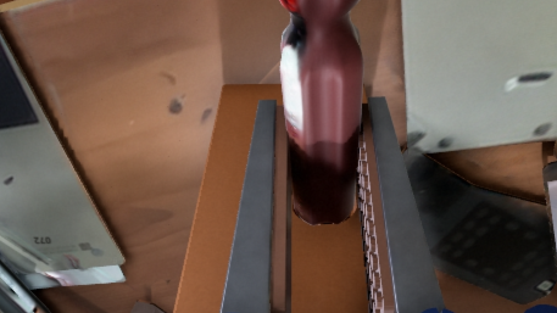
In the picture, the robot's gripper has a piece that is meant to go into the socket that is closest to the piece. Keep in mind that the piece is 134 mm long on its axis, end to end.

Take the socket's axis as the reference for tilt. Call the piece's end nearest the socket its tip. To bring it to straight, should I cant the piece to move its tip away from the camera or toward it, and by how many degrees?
Tip toward the camera, 12°
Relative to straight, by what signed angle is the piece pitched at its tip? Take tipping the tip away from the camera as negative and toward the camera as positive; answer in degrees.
-12°
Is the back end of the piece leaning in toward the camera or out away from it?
toward
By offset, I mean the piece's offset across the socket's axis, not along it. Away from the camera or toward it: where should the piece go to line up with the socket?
Away from it
